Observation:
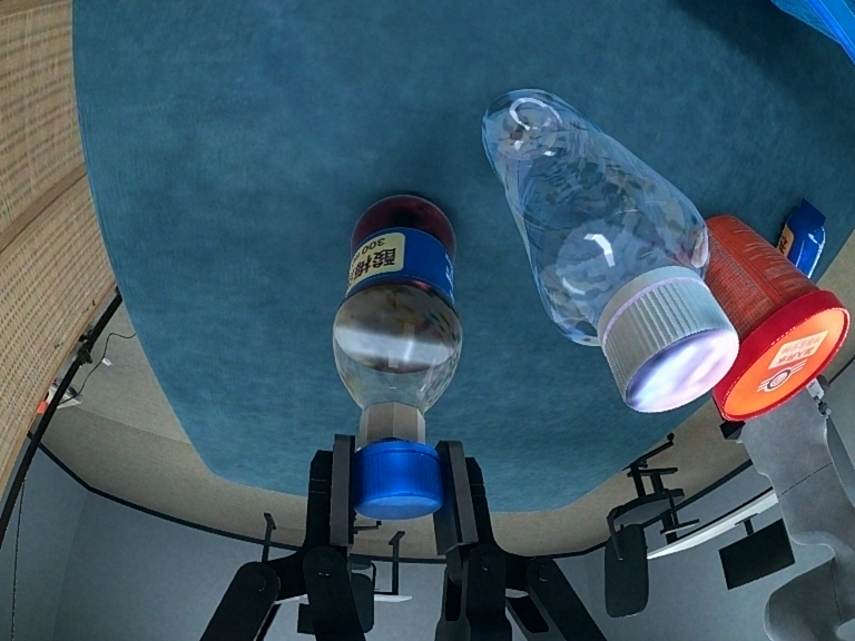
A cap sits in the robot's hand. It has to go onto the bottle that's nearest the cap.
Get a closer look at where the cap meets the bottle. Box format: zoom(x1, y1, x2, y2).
zoom(330, 390, 480, 540)
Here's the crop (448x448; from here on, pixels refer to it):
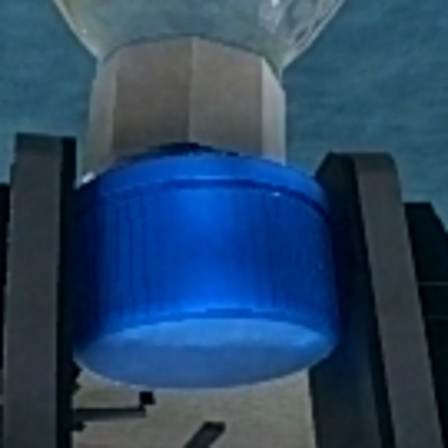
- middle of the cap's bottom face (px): [195, 212]
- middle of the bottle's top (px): [183, 187]
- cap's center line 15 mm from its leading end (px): [203, 333]
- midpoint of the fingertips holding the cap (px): [195, 226]
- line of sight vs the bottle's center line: 65°
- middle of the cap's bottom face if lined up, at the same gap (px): [181, 238]
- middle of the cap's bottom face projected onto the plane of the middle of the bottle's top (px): [197, 160]
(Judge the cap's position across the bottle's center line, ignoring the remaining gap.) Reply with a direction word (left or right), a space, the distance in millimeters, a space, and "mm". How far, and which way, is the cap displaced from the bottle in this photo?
right 1.5 mm
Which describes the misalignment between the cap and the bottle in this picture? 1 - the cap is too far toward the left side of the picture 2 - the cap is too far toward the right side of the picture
2
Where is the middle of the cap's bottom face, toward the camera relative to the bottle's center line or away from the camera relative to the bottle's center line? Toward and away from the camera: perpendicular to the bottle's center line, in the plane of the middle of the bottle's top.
toward
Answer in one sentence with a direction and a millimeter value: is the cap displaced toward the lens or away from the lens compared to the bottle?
It is displaced 7.9 mm toward the lens.
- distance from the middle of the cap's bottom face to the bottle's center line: 8.1 mm
